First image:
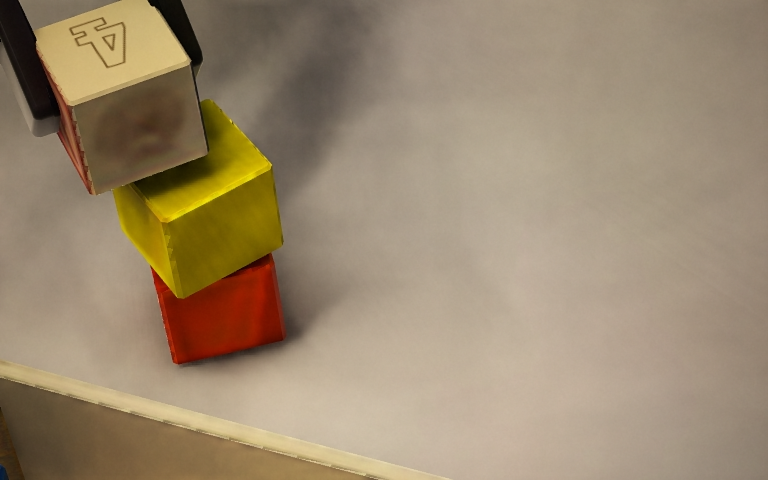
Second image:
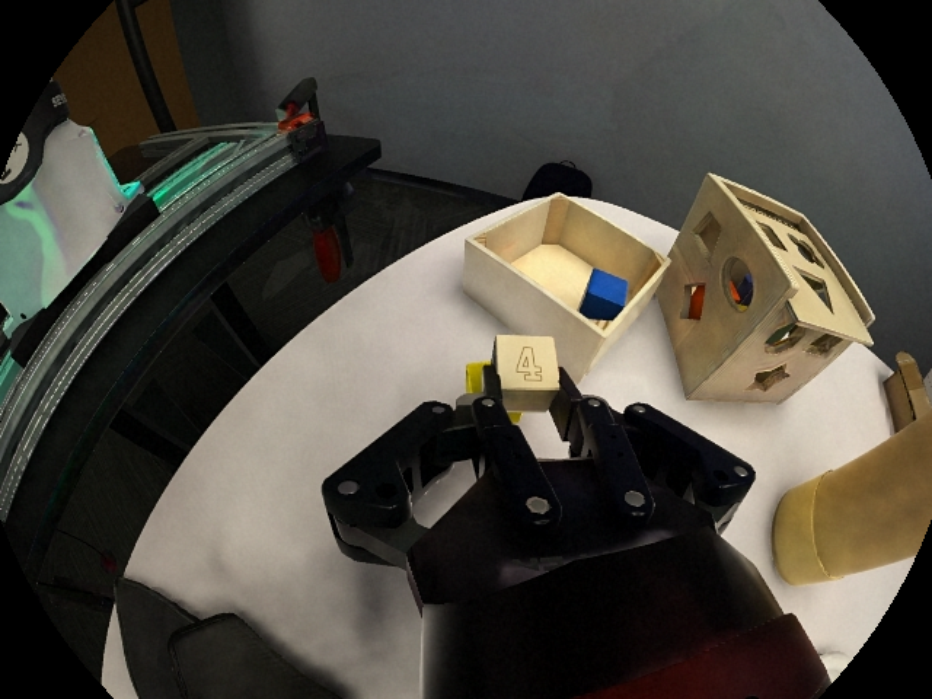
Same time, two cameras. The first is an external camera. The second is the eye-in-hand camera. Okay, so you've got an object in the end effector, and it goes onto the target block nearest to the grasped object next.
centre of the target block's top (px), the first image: (186, 157)
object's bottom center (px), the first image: (130, 139)
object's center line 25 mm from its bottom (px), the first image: (111, 58)
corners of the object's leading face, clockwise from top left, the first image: (51, 124), (166, 82), (211, 155), (92, 200)
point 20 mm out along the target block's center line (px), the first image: (174, 94)
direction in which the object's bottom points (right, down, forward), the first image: [0.09, 0.71, 0.70]
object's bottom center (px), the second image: (518, 387)
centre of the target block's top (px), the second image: (496, 382)
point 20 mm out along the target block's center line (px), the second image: (500, 363)
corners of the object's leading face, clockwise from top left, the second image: (490, 363), (541, 364), (547, 413), (491, 413)
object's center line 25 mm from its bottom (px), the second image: (526, 364)
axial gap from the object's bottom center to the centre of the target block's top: 5.6 mm
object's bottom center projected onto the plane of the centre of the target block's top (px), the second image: (516, 392)
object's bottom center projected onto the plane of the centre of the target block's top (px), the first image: (134, 156)
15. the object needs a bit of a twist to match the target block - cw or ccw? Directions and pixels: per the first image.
ccw
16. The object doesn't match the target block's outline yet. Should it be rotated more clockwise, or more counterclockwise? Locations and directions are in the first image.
It should be rotated more counterclockwise.
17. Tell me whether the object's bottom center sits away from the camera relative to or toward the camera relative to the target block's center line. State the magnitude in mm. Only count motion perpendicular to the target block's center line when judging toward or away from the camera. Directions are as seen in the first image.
away, 3.6 mm
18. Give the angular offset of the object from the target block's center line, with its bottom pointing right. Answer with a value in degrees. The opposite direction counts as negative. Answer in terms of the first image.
0
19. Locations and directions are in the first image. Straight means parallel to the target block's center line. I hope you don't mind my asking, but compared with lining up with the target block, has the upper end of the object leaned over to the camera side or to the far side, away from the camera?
Far side
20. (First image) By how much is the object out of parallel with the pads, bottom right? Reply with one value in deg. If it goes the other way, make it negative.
0
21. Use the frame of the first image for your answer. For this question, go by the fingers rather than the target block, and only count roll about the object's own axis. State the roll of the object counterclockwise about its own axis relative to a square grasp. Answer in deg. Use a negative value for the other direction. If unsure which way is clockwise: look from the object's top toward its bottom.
0
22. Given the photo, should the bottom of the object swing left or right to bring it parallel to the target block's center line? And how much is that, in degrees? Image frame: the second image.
right, 1°
